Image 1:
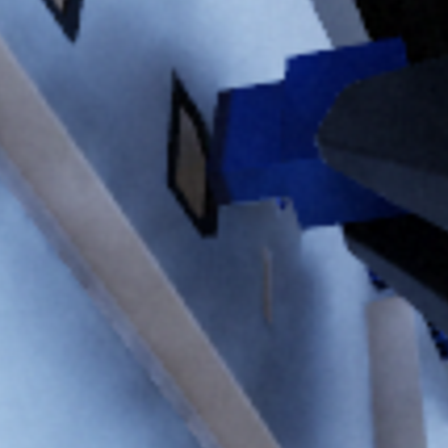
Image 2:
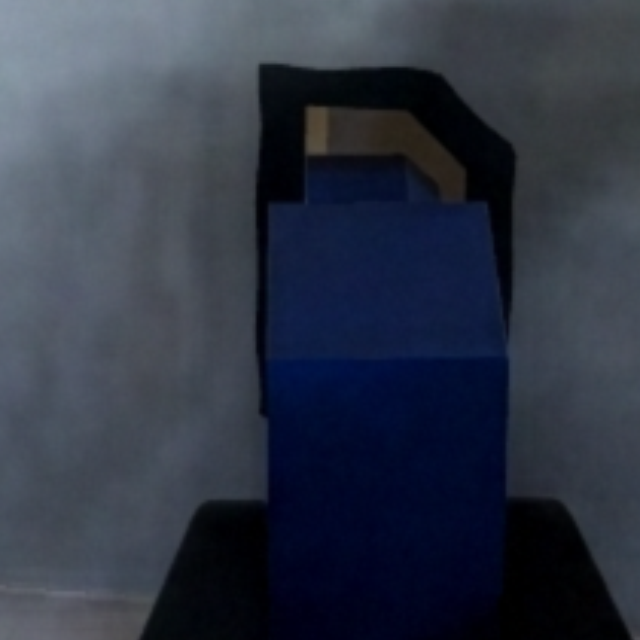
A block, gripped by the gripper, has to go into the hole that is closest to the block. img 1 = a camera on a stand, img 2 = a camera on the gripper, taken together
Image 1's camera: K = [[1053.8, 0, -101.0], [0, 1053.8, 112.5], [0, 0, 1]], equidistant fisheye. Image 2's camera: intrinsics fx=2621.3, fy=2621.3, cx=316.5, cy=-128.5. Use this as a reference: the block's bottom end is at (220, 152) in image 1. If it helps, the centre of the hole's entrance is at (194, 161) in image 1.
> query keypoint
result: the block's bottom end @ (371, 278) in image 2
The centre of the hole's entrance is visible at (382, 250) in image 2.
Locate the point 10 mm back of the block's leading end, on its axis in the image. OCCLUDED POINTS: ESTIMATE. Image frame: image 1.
(291, 141)
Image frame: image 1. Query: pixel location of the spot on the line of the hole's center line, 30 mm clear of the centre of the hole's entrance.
(401, 89)
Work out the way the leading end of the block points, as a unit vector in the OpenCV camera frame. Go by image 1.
[-0.83, 0.16, 0.53]
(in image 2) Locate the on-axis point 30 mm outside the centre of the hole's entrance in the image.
(319, 483)
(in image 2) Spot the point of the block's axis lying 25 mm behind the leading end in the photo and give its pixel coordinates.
(383, 518)
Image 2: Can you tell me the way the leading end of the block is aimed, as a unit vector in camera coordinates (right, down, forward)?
[-0.01, -0.35, 0.94]
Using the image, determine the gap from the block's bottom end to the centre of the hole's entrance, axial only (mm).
3.9 mm
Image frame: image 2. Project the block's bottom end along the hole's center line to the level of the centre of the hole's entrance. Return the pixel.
(378, 252)
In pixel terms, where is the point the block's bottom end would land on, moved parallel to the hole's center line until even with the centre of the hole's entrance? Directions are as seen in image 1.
(194, 161)
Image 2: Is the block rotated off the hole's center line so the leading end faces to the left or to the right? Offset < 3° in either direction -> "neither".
left
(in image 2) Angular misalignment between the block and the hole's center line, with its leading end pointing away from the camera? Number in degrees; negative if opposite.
-4
